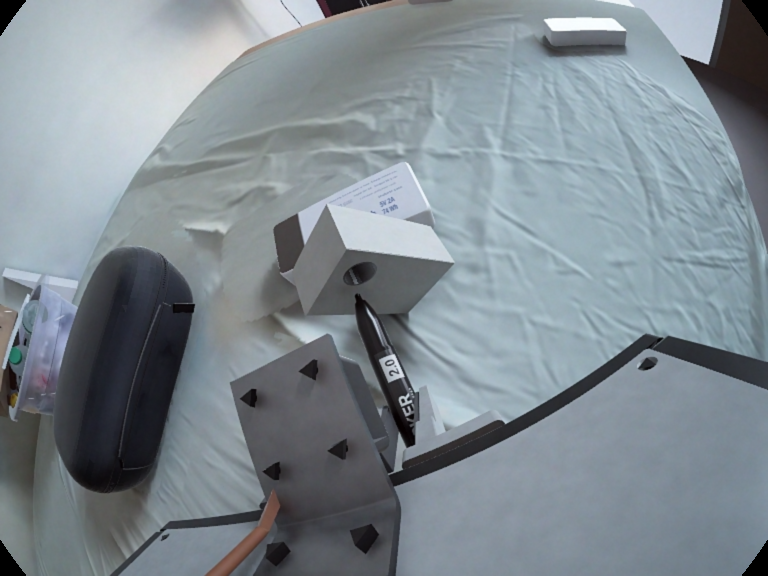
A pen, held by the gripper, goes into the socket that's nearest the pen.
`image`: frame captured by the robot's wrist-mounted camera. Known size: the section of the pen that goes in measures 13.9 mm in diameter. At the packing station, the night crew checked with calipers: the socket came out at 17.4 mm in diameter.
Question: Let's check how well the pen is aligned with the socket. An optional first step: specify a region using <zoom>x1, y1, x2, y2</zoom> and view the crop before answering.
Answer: <zoom>310, 260, 460, 410</zoom>
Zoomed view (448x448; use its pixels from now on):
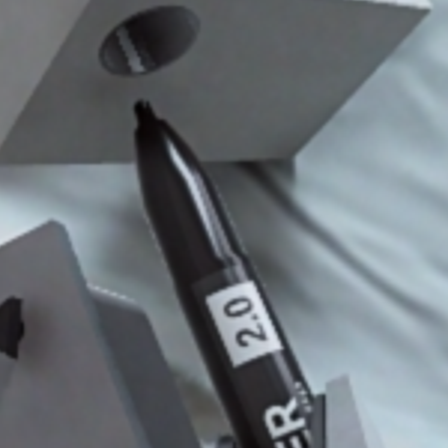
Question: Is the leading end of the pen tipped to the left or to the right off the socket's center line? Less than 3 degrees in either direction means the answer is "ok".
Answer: ok
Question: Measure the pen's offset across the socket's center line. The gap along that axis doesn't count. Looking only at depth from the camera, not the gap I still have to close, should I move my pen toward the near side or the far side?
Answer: Toward the near side.
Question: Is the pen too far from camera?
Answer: Yes
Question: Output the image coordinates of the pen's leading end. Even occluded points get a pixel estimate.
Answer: (138, 99)
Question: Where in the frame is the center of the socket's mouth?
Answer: (150, 42)
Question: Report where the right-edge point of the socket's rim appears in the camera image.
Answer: (194, 22)
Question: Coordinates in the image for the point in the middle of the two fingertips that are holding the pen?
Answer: (289, 442)
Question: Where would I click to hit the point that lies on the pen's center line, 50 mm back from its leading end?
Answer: (239, 338)
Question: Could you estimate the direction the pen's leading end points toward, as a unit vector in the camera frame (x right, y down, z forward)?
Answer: [-0.38, -0.81, 0.45]
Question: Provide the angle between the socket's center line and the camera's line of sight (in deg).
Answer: 56 degrees
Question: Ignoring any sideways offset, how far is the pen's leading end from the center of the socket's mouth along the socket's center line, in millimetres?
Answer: 3.0 mm
